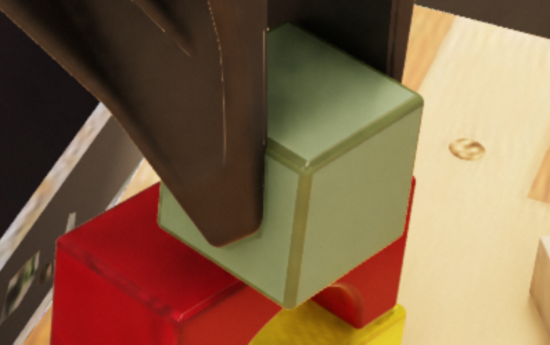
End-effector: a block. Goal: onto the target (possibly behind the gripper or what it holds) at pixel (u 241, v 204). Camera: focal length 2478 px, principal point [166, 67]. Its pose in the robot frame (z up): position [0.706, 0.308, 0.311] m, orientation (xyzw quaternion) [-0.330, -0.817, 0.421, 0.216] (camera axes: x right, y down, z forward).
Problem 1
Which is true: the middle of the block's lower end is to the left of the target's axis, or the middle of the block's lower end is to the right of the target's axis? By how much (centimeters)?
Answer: 0.69 cm right

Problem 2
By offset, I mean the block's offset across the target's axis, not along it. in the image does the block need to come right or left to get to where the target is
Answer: left

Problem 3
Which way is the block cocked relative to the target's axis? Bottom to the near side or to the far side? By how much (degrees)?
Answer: 1° to the far side

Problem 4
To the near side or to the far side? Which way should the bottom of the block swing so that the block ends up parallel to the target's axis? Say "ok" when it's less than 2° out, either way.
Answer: ok

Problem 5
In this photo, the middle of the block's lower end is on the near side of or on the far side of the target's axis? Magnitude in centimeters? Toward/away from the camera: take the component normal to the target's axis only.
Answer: 1.66 cm to the near side

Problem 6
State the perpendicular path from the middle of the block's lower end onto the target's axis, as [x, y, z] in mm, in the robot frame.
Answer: [-8.8, -15.6, 0.0]

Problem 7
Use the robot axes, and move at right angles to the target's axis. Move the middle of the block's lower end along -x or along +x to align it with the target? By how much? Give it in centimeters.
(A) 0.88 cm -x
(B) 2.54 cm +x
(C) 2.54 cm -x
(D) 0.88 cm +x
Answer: A
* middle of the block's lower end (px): [280, 233]
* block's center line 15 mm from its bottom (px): [289, 159]
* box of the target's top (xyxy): [52, 101, 420, 322]
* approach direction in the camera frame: [-0.08, 0.83, 0.55]
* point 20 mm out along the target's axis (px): [252, 108]
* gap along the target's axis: 0.76 cm
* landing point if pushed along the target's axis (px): [275, 269]
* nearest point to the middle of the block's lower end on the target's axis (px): [245, 168]
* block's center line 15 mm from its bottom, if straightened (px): [289, 158]
